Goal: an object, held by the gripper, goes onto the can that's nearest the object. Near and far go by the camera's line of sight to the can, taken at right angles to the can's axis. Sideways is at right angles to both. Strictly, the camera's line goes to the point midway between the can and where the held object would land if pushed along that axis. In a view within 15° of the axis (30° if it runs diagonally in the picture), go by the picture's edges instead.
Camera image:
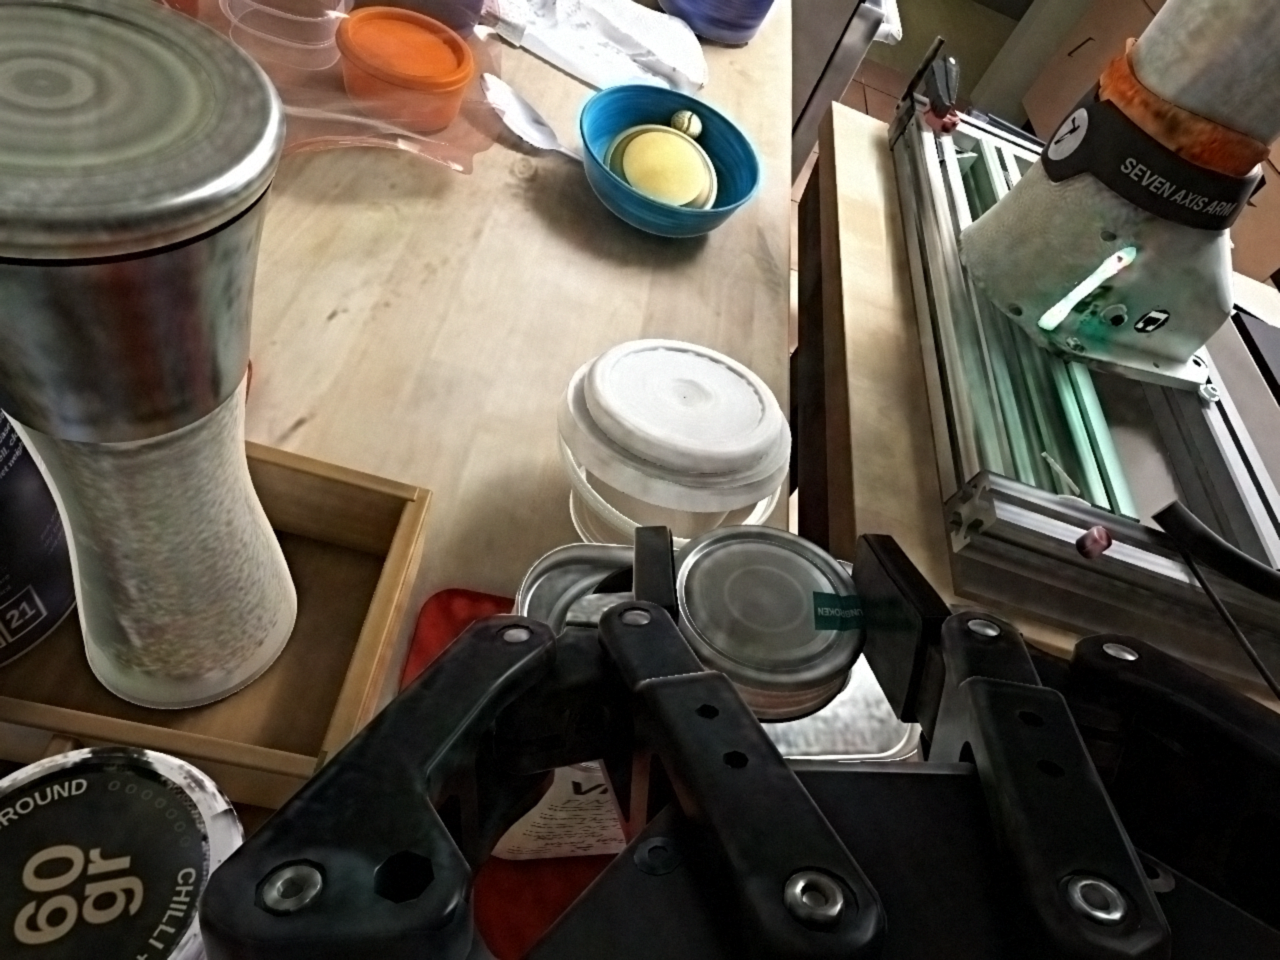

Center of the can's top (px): (659, 632)
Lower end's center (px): (753, 634)
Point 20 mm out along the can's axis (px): (689, 595)
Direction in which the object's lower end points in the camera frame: [-0.10, 0.73, 0.67]
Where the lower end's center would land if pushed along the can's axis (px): (712, 674)
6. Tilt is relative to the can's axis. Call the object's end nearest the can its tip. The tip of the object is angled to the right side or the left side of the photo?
It is angled to the right side.
